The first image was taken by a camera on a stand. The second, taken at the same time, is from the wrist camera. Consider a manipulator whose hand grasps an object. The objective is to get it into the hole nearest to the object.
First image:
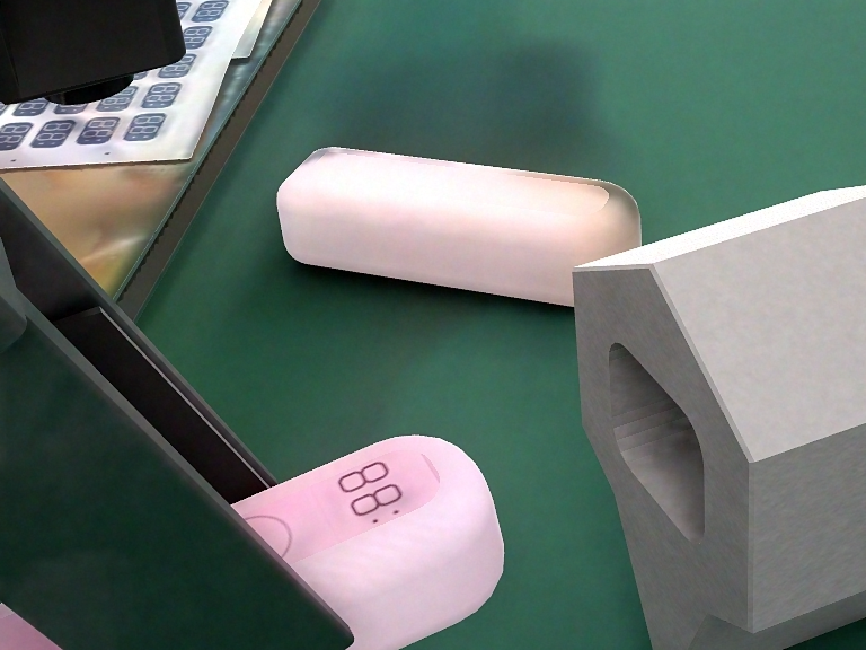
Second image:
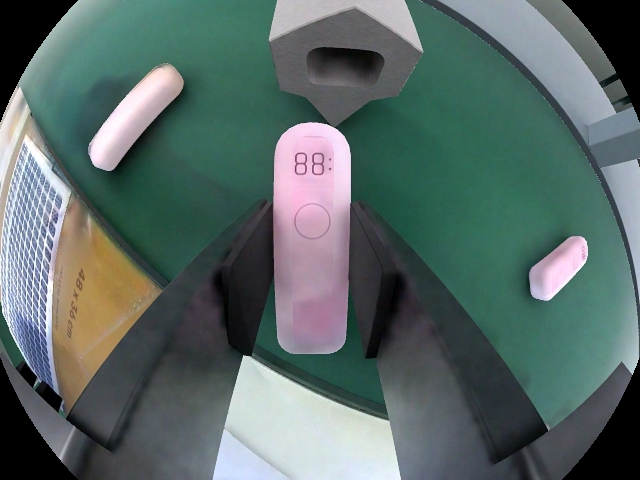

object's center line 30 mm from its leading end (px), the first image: [324, 571]
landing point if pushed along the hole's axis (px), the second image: [313, 83]
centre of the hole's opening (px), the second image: [344, 68]
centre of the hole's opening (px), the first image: [654, 441]
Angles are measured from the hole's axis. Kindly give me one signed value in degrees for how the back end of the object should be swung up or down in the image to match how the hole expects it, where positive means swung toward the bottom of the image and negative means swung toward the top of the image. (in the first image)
-4.7°
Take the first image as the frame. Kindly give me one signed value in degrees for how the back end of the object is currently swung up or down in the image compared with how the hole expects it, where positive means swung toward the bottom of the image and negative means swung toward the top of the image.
+4.7°
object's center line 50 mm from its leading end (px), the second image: [311, 245]
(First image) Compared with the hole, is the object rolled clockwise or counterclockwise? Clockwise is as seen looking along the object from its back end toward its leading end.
clockwise
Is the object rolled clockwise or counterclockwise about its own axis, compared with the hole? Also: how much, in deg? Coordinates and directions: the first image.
clockwise, 1.9°
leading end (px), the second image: [312, 128]
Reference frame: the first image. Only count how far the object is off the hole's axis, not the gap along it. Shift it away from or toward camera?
Toward
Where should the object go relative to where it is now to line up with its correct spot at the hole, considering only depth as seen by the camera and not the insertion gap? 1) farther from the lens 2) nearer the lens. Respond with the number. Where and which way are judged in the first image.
2
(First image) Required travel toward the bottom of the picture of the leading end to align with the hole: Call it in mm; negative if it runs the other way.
0
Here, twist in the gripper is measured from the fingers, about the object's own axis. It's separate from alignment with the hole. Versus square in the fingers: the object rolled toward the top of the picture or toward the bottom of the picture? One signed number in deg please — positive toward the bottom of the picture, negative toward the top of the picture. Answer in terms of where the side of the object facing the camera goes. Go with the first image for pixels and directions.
2.3
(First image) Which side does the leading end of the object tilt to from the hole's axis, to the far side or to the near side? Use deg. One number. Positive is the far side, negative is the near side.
-4.4
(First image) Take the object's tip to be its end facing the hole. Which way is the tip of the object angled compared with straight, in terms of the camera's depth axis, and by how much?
Toward the camera, 4.4°
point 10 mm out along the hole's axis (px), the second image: [345, 85]
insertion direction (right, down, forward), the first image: [0.93, -0.29, 0.25]
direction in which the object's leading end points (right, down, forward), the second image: [0.01, -0.99, -0.11]
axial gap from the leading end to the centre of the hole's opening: 25 mm
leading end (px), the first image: [488, 499]
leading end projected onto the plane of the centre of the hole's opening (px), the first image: [621, 453]
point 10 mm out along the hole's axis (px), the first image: [599, 460]
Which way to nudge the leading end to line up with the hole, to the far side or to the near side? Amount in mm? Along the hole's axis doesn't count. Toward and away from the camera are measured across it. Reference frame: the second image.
near side, 11 mm
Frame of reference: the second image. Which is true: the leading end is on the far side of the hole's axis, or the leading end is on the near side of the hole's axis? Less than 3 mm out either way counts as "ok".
far side
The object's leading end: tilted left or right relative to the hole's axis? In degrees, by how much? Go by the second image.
right, 0.5°
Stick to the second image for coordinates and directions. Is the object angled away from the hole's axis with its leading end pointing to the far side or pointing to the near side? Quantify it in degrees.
near side, 6.4°
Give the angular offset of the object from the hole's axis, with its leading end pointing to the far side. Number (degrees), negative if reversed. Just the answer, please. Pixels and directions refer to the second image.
-6.4
